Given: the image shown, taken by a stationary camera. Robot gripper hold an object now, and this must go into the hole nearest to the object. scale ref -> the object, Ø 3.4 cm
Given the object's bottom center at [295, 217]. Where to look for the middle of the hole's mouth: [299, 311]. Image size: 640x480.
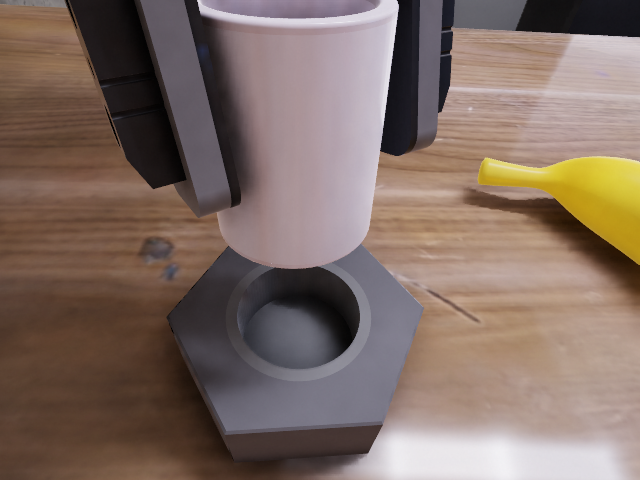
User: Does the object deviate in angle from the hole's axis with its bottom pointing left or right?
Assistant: Right
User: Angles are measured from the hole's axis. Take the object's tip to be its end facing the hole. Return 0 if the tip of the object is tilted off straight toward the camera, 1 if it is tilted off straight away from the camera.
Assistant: 0
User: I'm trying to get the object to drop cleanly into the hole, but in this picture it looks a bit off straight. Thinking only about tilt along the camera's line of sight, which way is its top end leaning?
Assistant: Away from the camera
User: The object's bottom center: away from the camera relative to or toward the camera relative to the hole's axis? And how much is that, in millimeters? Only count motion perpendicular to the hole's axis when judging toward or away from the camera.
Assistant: Away, 2.7 mm
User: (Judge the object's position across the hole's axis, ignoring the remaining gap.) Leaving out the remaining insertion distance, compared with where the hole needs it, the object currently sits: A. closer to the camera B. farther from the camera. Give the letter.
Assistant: B
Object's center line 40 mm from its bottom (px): [291, 23]
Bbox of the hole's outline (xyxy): [237, 263, 359, 369]
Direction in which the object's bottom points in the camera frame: [-0.02, 0.76, 0.65]
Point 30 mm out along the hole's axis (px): [302, 240]
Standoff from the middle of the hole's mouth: 34.8 mm
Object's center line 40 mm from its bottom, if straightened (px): [298, 32]
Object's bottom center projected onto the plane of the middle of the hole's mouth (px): [293, 303]
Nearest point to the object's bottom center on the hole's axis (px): [302, 226]
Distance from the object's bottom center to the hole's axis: 3.2 mm
